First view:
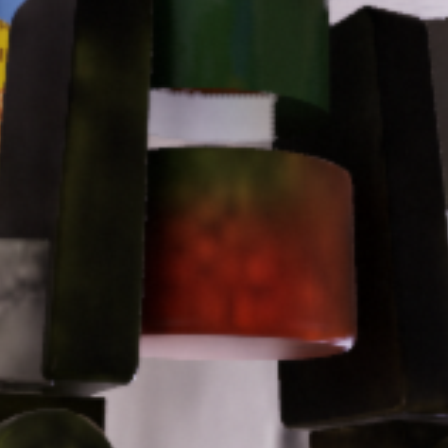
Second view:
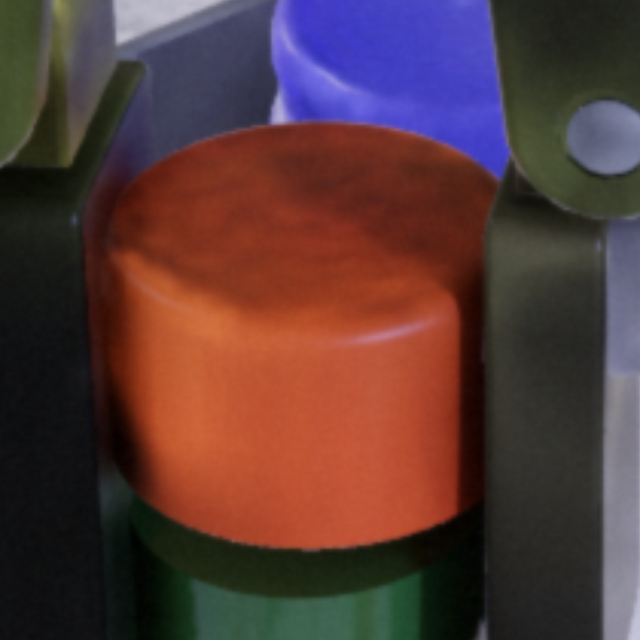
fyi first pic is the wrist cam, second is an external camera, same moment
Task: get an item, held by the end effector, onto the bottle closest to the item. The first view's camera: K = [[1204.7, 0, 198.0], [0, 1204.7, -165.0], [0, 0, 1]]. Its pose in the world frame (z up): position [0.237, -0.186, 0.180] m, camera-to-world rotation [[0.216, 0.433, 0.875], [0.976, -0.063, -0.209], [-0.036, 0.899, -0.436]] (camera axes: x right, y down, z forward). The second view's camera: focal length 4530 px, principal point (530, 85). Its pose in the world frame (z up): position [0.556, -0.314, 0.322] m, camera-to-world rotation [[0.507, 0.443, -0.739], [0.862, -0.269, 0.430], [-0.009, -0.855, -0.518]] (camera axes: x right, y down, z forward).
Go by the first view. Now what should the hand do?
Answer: Swing the item's rear end 2 deg away from the camera, pivoting on its leading end. Shift the item 1.6 mm toward the camera. Then push it straight on.
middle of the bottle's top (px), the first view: (213, 117)
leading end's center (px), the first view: (216, 176)
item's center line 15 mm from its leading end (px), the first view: (213, 345)
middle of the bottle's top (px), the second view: (307, 486)
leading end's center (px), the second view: (319, 431)
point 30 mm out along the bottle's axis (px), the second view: (290, 75)
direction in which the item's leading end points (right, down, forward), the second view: [0.01, 0.87, 0.48]
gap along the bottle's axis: 5.2 mm
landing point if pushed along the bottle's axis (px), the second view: (321, 500)
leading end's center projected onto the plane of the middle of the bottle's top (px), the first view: (217, 121)
